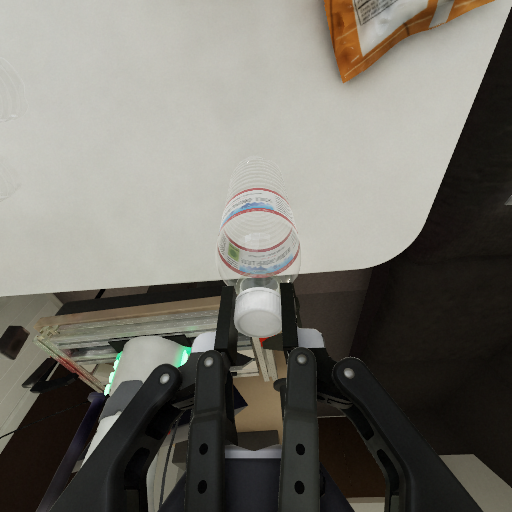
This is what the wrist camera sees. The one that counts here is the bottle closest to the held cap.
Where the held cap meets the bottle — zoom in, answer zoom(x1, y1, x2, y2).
zoom(210, 250, 310, 350)
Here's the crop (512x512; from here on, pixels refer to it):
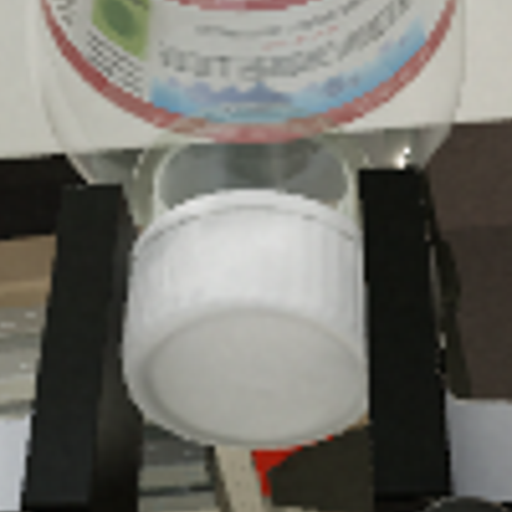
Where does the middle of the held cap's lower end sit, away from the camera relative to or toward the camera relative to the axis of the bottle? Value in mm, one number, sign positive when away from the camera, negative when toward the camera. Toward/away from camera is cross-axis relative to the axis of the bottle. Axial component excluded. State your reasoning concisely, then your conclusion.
Leading end at [253, 274], bottle at [253, 198]
Gap along the axis ≈ 11.3 mm
Pushed straight on, it lands at [252, 201]
Its miss has a component of 2.7 px away from the camera
Scale that way ≈ 5.65 px/mm
Offset = 2.7 / 5.65 = 0.5 mm
=> 0.5
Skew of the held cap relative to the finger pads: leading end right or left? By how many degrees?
0 degrees
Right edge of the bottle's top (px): [374, 196]
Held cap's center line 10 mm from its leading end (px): [251, 346]
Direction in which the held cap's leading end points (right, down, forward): [0.04, -0.63, 0.77]
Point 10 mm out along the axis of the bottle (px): [254, 262]
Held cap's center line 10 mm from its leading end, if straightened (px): [255, 346]
